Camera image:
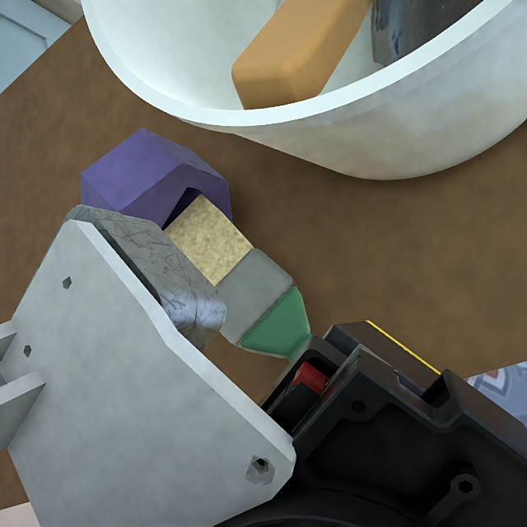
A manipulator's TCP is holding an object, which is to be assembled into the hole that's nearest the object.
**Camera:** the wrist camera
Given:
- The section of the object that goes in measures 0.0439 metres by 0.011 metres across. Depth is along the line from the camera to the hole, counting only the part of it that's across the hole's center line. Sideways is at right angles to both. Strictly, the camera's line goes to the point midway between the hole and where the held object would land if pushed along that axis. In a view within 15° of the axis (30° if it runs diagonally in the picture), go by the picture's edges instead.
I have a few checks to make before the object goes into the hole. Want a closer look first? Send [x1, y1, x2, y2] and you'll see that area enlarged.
[110, 120, 350, 360]
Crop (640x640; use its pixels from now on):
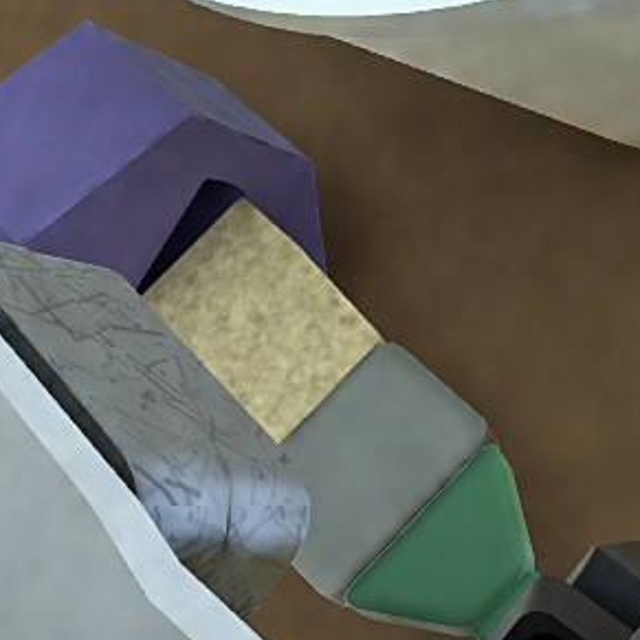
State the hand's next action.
Turn the object 21° anticlockwise, as seen from its rear end. Then push it straight in.
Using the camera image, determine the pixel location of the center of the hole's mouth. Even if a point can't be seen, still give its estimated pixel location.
(167, 280)
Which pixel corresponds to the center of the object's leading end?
(167, 280)
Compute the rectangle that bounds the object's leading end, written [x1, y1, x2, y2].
[80, 194, 252, 366]
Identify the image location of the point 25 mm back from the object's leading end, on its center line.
(245, 355)
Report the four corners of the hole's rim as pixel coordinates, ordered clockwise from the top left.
(207, 175), (249, 190), (131, 376), (85, 370)
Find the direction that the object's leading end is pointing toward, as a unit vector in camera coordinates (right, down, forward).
[-0.67, -0.59, 0.45]
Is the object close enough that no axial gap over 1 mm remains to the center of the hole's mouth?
Yes
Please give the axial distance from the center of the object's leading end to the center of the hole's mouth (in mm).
0.5
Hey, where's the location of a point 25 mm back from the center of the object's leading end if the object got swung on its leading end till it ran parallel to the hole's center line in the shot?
(244, 357)
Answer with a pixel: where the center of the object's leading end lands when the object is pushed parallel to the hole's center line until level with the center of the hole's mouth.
(166, 279)
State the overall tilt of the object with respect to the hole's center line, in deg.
1
